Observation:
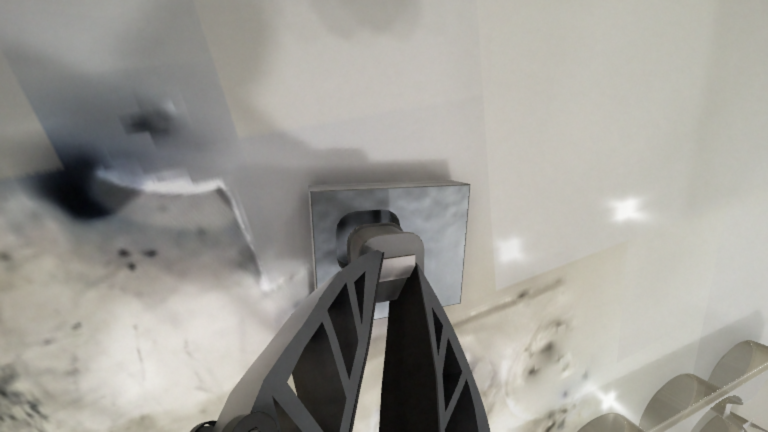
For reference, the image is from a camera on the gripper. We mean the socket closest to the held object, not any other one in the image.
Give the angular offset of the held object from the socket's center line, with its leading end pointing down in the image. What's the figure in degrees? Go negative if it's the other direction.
4

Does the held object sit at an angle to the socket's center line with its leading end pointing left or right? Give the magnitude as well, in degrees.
2° left

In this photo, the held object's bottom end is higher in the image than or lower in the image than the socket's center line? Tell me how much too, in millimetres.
1 mm lower

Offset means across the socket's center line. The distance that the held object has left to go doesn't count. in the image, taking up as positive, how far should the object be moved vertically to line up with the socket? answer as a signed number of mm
+1 mm

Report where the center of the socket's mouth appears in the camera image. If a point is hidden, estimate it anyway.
(369, 242)

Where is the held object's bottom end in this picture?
(376, 252)

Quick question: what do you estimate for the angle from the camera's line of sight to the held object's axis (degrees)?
25

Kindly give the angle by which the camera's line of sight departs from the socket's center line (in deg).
24

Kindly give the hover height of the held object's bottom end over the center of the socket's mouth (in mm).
10

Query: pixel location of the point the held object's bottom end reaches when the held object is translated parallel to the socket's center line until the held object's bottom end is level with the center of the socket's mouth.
(370, 244)

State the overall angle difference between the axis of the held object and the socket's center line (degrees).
4
